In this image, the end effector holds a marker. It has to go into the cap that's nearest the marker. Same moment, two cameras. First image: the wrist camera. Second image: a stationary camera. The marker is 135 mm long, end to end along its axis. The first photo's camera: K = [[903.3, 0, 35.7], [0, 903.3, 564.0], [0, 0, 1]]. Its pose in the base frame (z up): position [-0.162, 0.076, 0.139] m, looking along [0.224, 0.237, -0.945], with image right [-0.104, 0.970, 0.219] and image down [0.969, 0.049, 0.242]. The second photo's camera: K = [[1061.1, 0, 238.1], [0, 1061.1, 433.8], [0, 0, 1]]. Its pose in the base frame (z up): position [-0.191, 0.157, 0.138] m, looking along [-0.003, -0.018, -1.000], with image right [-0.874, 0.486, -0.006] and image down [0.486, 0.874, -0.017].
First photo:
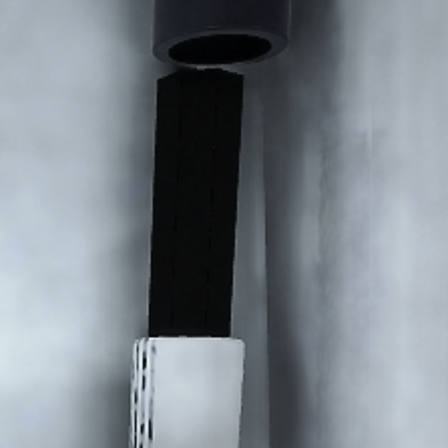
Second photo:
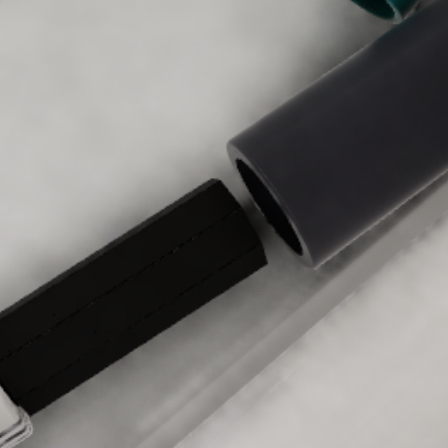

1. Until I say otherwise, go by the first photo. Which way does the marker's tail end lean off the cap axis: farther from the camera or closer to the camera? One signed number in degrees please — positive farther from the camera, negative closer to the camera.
-4
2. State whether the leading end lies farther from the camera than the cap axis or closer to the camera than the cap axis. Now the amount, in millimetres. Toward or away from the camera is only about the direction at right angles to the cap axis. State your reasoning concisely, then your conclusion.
The first photo: leading end at (200, 83), cap at (219, 47)
The second photo: leading end at (239, 221), cap at (271, 205)
Let g be the gap along the axis, d the offset away from the first photo's camera, and s the offset to the right in the first photo
s ≈ -2.6 mm
In the first photo it looks 4.7 mm out along the axis: 0.97 g + 0.26 d = 4.7
In the second photo it looks -0.8 mm across the axis (down is positive): 0.54 d + 0.84 s = -0.8
Solving: g = 4.2 mm, d = 2.6 mm
So: Farther, 2.6 mm
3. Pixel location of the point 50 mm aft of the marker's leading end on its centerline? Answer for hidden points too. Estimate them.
(184, 413)
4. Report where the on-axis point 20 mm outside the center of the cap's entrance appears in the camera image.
(213, 191)
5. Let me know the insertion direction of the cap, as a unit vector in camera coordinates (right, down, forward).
[-0.01, -0.97, -0.25]
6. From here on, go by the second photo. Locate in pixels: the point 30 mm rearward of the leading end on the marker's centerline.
(50, 341)
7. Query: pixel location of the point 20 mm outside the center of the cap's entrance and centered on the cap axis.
(147, 294)
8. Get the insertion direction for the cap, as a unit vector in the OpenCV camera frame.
[0.81, -0.58, 0.00]
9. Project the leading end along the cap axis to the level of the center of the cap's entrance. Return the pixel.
(264, 203)
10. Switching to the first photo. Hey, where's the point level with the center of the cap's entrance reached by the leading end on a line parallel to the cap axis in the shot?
(201, 53)
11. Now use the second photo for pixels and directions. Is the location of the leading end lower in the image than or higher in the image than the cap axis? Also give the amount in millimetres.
Higher, 0.8 mm
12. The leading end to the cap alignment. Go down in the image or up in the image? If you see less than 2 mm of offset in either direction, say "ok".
ok
